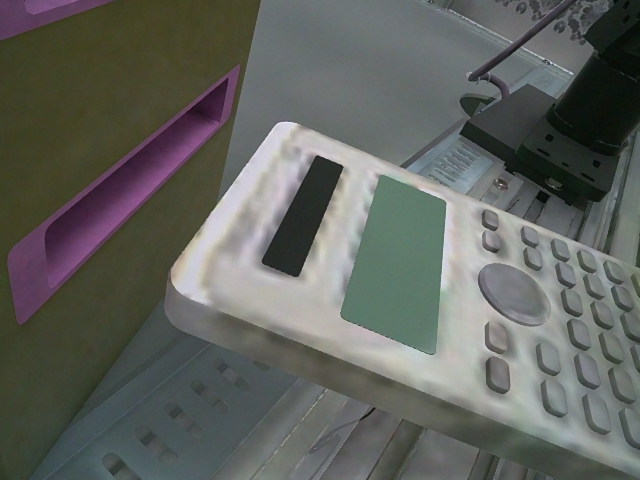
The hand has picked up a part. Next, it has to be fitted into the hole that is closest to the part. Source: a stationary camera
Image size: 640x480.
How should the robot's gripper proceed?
It's lined up and straight, so guide it straight in.
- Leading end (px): [229, 196]
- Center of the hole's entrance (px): [158, 160]
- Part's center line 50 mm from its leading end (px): [403, 268]
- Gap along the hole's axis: 21 mm
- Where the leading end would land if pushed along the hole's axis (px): [157, 166]
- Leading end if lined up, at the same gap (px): [230, 191]
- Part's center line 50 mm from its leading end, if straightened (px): [403, 270]
